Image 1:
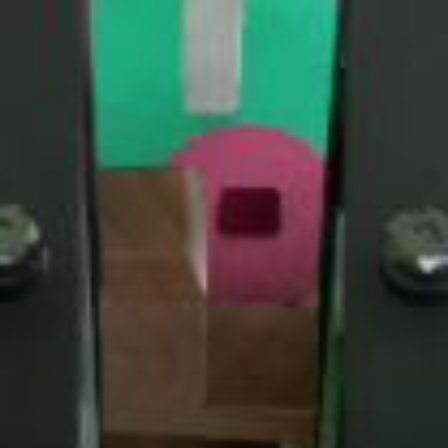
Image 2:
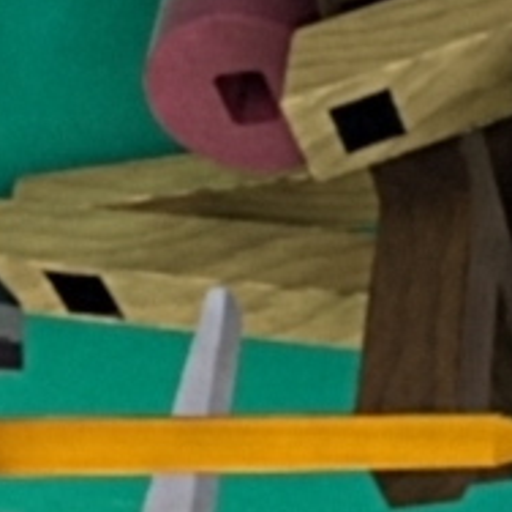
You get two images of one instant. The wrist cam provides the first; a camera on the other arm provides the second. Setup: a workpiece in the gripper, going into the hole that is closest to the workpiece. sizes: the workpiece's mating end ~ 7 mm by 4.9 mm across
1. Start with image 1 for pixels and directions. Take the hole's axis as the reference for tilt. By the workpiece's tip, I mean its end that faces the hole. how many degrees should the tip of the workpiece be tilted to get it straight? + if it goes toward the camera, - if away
-1.6°

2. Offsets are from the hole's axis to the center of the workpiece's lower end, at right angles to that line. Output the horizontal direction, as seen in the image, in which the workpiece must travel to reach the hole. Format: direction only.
right

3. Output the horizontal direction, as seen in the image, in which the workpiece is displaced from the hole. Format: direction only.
left
